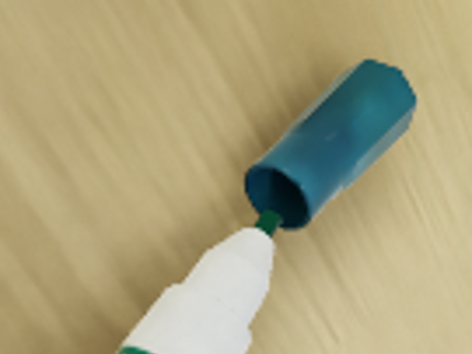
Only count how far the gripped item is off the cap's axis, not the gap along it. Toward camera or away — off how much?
2.2 mm toward the camera.

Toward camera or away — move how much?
2.2 mm away from the camera.

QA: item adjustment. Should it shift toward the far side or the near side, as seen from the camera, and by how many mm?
Far side, 2.2 mm

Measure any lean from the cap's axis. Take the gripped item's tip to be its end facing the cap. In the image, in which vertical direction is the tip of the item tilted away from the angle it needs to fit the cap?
Up

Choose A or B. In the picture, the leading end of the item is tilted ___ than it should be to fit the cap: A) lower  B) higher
B

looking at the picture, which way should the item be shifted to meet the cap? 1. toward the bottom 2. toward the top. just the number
2

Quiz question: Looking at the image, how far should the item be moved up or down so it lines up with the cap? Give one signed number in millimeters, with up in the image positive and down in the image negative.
+1.8 mm

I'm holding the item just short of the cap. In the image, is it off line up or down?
down
